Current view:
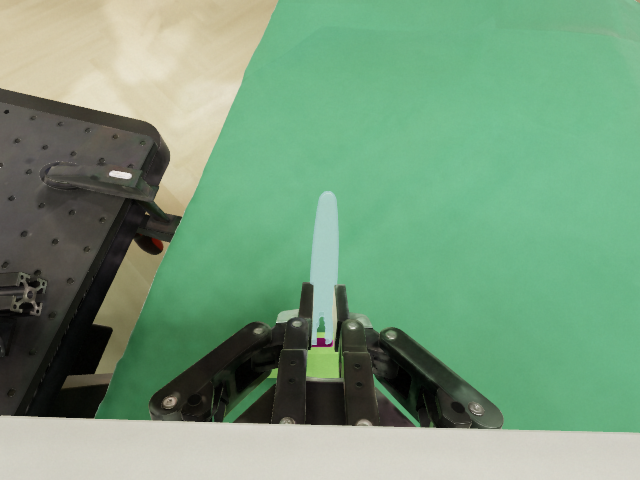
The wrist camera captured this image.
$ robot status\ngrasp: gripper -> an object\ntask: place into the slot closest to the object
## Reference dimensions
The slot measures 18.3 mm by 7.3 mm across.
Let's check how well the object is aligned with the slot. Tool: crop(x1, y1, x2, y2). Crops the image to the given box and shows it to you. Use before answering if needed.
crop(270, 270, 380, 380)
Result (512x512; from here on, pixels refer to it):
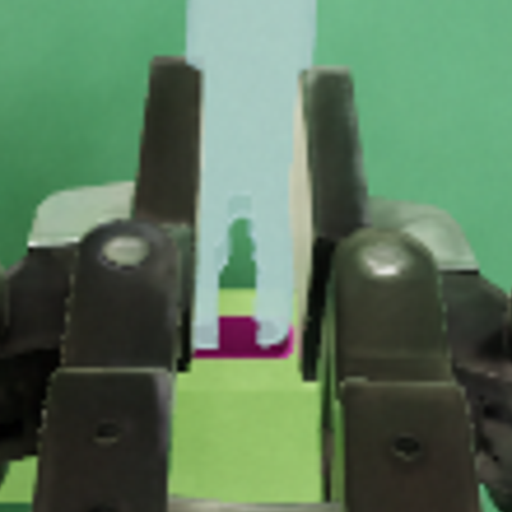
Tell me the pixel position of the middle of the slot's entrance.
(233, 336)
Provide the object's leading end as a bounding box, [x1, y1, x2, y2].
[182, 315, 288, 349]
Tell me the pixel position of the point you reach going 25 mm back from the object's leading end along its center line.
(241, 211)
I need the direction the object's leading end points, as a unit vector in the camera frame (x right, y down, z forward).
[-0.03, 0.85, 0.52]
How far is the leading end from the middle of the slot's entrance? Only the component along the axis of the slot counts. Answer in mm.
11 mm
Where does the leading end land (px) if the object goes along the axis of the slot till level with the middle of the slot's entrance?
(233, 372)
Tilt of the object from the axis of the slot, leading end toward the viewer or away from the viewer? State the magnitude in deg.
8.9° toward
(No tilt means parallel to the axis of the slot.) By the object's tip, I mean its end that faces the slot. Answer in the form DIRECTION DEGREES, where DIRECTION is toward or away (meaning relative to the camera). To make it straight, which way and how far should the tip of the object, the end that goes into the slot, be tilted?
away 8.9
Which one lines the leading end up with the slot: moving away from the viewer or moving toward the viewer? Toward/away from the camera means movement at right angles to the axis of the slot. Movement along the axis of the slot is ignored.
away
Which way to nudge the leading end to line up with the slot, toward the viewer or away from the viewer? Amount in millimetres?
6 mm away
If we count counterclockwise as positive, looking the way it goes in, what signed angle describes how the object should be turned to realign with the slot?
-5.1°
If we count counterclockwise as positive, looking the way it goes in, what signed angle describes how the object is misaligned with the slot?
5.1°
